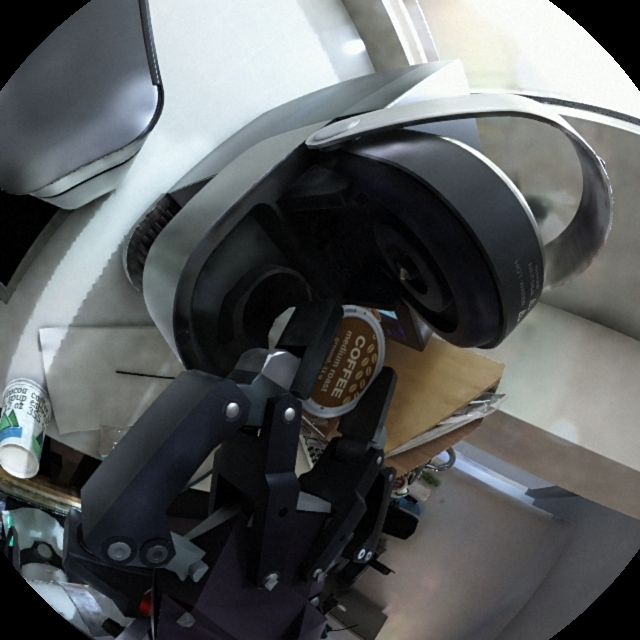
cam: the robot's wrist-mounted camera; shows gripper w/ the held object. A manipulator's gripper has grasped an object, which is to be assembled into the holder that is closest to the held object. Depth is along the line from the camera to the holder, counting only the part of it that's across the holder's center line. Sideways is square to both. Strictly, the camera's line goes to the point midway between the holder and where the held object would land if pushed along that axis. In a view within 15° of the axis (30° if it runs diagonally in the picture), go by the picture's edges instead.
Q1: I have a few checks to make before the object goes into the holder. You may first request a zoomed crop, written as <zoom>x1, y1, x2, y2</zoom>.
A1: <zoom>210, 250, 390, 430</zoom>
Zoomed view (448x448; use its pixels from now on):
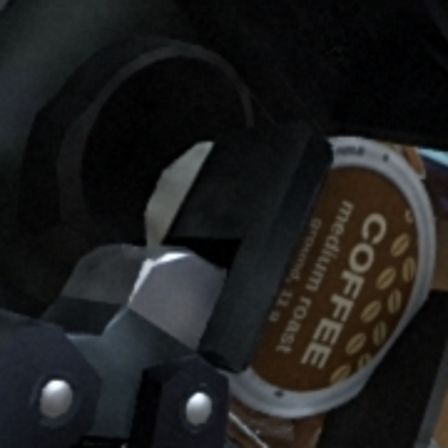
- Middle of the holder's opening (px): (170, 158)
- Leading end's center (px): (216, 219)
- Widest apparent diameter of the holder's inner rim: 206 px
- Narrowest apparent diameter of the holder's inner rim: 156 px
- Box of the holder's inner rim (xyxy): [80, 56, 247, 252]
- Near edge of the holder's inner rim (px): (94, 116)
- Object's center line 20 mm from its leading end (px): (262, 244)
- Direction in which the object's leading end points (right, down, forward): [-0.53, -0.20, 0.82]
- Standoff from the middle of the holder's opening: 8 mm
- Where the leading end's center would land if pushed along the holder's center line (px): (195, 207)
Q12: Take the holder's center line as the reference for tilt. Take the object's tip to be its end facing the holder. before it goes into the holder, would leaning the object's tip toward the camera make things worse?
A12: no
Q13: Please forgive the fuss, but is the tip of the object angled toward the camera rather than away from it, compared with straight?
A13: No
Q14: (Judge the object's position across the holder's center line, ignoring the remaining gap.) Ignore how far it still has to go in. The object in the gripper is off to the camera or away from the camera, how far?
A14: Away from the camera, 14 mm.
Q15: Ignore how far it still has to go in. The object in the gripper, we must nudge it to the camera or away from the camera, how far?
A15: To the camera, 14 mm.
